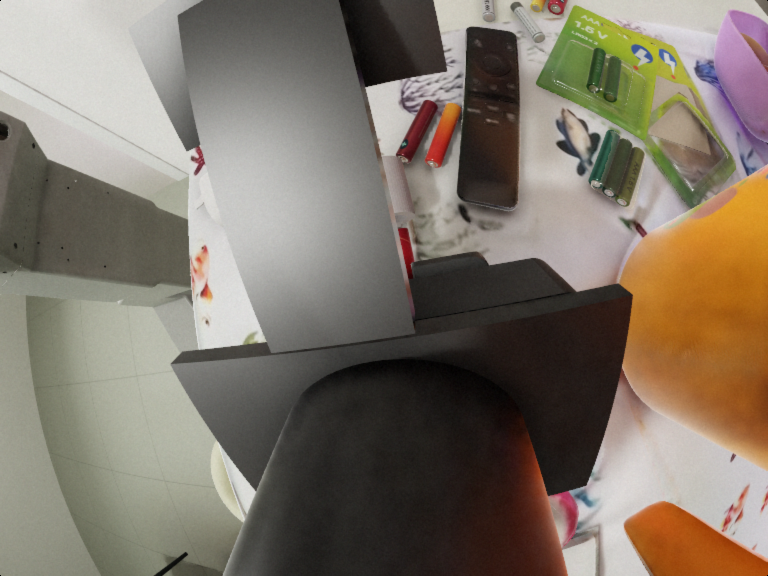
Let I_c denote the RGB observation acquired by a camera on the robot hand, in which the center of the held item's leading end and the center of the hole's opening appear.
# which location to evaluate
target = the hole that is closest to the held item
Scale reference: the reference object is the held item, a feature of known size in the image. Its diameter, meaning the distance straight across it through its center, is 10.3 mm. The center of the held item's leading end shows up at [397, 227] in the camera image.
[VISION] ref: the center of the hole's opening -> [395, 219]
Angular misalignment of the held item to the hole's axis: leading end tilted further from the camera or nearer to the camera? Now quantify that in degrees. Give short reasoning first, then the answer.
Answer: Leading end at [397, 227]
10 mm back along its center line: [401, 247]
If it were straight, that would be at [401, 246]
The difference has a component of 0.7 px further from the camera
At about 0.46 px/mm, that's 0.7 / 0.46 = 1.5 mm
Its tail end leans asin(1.5 / 10) = 9° that way, so its leading end points nearer to the camera
=> nearer, 9 degrees
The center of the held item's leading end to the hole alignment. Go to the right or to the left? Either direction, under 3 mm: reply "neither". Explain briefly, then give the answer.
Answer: Leading end at [397, 227], hole at [395, 219]
Gap along the axis ≈ 4.6 mm
Pushed straight in, it lands at [395, 219]
Its miss has a component of 0.1 px to the left
Scale that way ≈ 1.98 px/mm
Offset = 0.1 / 1.98 = 0.1 mm
=> neither
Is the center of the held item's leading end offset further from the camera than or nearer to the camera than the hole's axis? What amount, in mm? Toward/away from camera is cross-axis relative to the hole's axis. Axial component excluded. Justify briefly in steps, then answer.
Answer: Leading end at [397, 227], hole at [395, 219]
Gap along the axis ≈ 4.6 mm
Pushed straight in, it lands at [395, 219]
Its miss has a component of 0.3 px nearer to the camera
Scale that way ≈ 0.61 px/mm
Offset = 0.3 / 0.61 = 0.5 mm
=> nearer, 0.5 mm
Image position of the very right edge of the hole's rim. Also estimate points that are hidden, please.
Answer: [407, 216]
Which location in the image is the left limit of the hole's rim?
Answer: [384, 221]
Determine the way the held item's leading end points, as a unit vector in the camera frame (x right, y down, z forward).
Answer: [-0.20, -0.98, -0.05]
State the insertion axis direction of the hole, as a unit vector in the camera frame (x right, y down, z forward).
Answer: [-0.20, -0.97, 0.12]
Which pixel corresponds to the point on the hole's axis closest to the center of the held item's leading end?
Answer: [397, 227]
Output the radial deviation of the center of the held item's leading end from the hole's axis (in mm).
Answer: 0.4 mm
